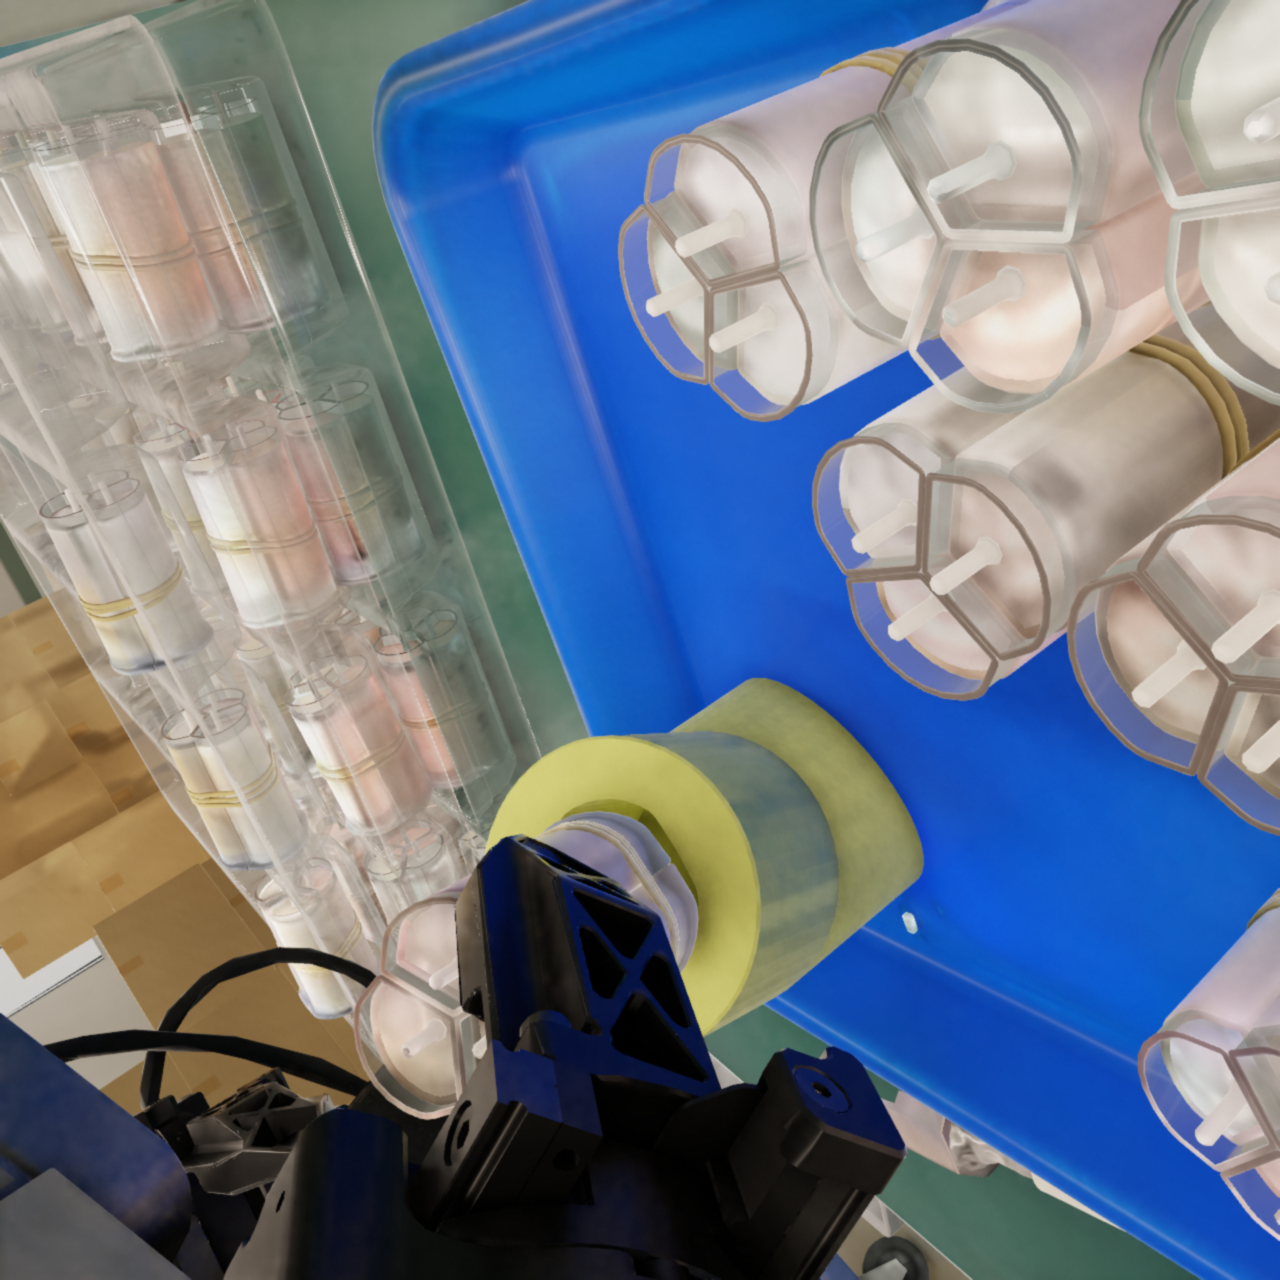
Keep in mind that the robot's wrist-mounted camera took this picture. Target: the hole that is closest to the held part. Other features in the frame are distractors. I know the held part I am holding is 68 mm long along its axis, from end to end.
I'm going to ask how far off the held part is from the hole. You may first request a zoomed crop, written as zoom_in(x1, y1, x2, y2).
zoom_in(200, 490, 900, 1190)
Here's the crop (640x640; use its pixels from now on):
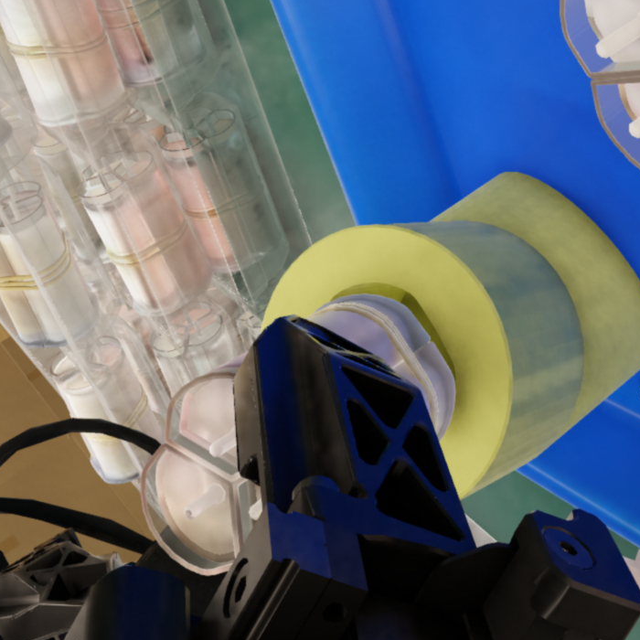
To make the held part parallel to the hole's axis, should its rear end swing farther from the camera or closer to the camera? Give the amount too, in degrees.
8° farther
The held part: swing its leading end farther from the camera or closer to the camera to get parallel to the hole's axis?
Closer
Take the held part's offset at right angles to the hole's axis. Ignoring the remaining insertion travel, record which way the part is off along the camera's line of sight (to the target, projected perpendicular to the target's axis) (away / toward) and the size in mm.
Toward, 3.5 mm
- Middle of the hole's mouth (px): (376, 371)
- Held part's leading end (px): (368, 383)
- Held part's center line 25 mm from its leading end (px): (324, 415)
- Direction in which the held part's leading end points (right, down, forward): [0.31, -0.04, 0.95]
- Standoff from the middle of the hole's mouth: 10.0 mm
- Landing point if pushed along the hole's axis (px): (391, 376)
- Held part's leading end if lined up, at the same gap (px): (353, 377)
